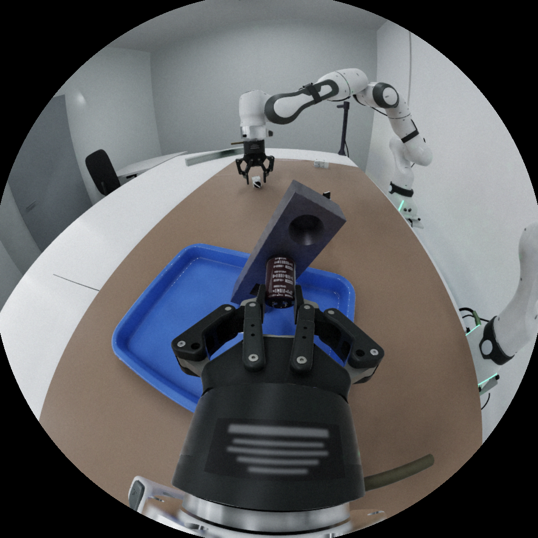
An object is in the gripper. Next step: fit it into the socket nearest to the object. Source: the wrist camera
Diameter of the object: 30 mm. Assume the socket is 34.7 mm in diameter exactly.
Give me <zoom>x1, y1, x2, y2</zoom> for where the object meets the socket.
<zoom>240, 220, 340, 320</zoom>
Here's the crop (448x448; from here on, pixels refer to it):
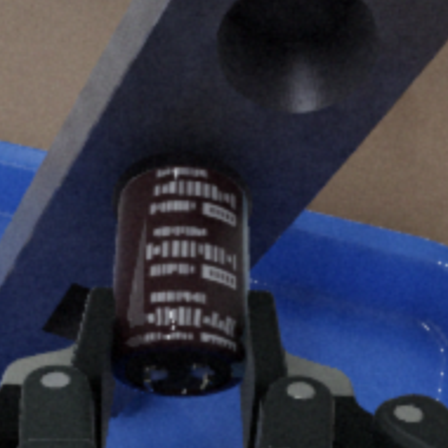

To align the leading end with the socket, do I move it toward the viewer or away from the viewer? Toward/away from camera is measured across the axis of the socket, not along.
Away

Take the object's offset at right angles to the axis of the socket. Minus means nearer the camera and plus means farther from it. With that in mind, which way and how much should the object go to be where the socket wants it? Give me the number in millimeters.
+7.6 mm

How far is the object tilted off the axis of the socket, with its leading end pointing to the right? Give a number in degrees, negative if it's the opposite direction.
-1

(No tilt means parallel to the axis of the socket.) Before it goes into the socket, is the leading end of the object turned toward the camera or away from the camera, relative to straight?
toward

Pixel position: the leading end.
x=183, y=200

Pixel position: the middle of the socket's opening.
x=181, y=205

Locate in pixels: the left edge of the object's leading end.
x=120, y=198

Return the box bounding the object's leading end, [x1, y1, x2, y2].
[120, 162, 246, 234]

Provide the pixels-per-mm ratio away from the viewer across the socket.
2.9

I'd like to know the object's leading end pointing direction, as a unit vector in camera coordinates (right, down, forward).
[0.06, -0.83, 0.55]

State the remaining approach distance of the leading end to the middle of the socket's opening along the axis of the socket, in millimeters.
6.4 mm

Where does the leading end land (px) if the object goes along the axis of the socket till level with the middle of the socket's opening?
x=184, y=182

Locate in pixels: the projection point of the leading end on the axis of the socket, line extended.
x=181, y=223
